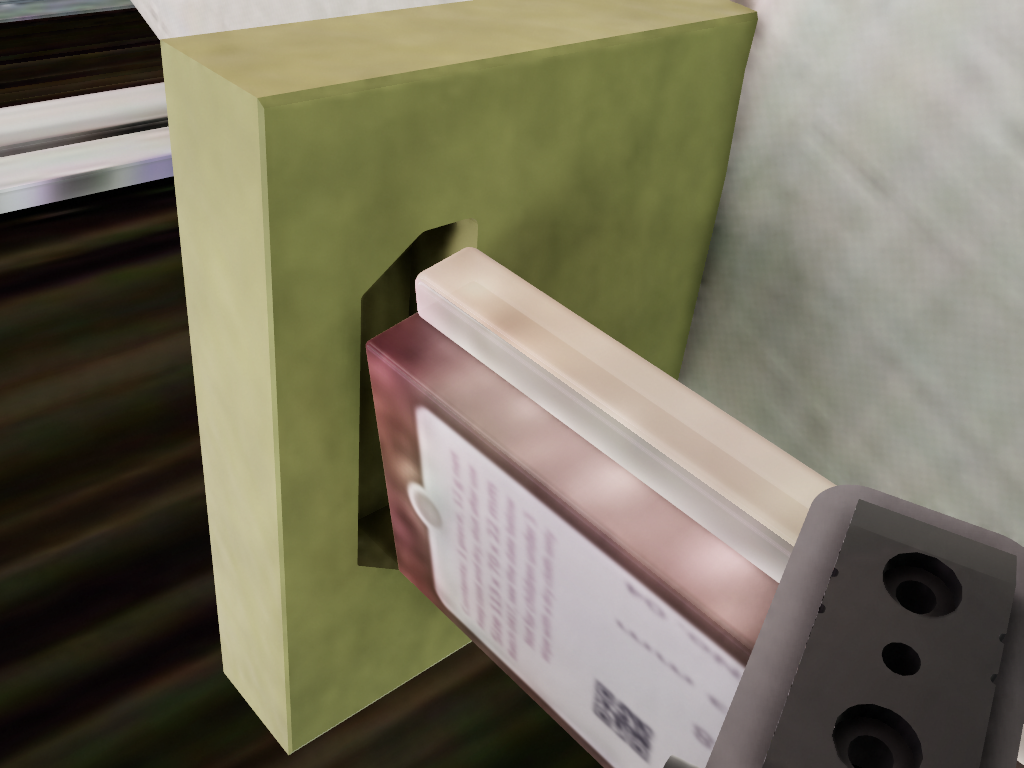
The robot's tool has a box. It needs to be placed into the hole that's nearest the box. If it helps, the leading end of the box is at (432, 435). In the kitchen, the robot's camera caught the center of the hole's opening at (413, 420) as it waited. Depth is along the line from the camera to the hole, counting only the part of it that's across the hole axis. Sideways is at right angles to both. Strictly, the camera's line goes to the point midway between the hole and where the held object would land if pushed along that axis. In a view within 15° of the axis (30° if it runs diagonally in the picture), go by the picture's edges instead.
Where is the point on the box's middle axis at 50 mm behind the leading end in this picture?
(666, 629)
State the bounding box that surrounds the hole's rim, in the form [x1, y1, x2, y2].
[357, 218, 476, 568]
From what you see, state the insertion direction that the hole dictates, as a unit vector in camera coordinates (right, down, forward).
[-0.67, -0.48, 0.57]
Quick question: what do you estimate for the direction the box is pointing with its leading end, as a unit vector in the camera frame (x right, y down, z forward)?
[-0.69, -0.50, 0.53]
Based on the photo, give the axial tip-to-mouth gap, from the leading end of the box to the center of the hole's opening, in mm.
5.2 mm
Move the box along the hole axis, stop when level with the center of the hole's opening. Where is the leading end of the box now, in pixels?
(412, 419)
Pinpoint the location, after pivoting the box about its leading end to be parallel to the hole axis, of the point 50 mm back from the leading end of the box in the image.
(662, 623)
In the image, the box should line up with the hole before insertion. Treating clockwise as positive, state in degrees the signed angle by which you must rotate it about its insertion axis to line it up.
+11°
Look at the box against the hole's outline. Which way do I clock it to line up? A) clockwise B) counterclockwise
A
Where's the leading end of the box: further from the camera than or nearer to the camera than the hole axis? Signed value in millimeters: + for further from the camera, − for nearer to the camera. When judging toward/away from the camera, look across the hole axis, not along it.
-0.4
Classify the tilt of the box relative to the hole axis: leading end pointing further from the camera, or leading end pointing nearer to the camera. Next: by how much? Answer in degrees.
nearer, 3°
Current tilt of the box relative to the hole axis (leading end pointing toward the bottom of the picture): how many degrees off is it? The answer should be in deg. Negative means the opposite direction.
0
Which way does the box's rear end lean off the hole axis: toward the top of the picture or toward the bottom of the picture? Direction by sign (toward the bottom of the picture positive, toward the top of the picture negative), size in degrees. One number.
0
